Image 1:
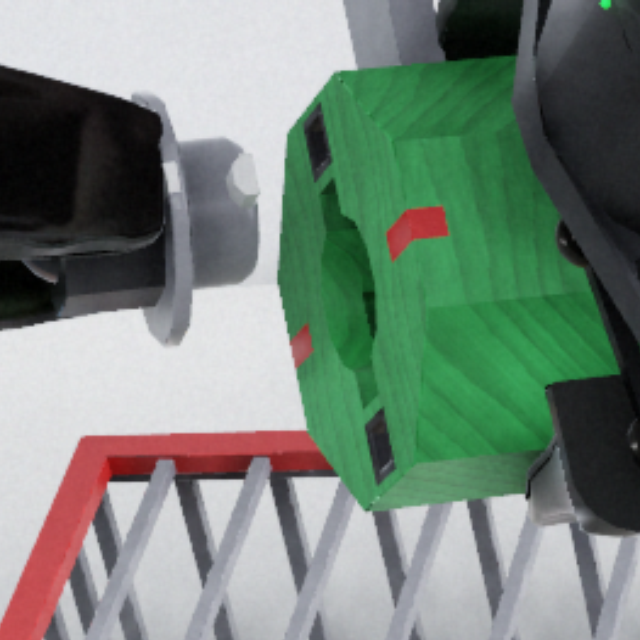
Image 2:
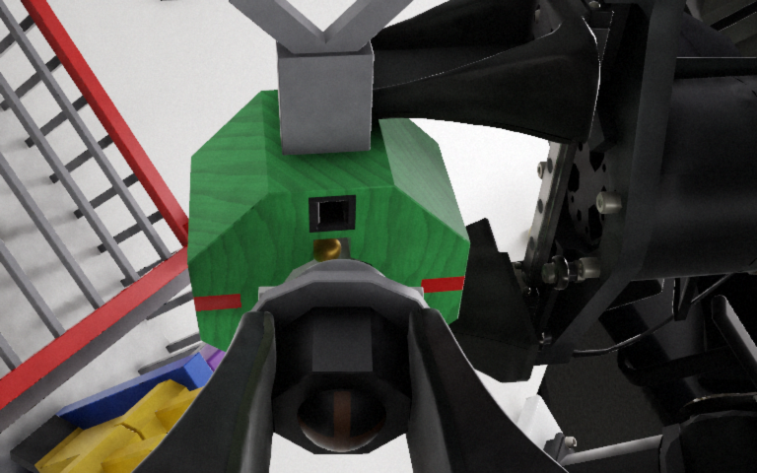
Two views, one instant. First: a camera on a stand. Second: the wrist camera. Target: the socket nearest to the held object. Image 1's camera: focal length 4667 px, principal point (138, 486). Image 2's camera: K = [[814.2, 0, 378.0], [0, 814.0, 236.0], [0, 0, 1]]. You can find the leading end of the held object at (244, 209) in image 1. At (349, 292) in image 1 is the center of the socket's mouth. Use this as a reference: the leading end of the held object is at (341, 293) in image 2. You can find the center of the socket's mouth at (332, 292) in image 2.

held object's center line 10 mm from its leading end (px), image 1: (184, 215)
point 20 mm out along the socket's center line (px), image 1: (231, 305)
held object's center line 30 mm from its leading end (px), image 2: (341, 407)
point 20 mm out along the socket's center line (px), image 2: (341, 357)
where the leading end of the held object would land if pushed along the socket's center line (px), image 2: (334, 246)
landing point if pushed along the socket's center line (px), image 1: (330, 200)
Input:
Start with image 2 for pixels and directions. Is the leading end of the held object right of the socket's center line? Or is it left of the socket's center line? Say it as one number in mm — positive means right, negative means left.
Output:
2
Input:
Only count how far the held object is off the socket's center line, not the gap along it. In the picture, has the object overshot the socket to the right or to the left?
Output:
It has overshot to the right.
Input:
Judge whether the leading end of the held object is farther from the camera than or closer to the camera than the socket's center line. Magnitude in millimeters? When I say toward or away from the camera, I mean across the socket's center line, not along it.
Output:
closer, 16 mm
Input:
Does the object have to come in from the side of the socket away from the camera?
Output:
No
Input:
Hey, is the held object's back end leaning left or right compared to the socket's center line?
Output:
left
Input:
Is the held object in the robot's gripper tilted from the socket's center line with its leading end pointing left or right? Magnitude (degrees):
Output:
right, 6.0°
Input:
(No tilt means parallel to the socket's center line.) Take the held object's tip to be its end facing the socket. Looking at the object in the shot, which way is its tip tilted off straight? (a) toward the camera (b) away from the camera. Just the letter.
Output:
b
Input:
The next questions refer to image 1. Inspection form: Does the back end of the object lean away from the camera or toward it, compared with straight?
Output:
The back end leans 6.4° away from the camera.
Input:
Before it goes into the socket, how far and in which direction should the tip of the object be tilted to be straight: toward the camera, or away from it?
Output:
6.4° away from the camera
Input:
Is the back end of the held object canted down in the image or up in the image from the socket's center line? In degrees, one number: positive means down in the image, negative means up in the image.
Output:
0.3
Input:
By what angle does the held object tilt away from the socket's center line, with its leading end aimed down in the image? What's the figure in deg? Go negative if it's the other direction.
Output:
-0.3
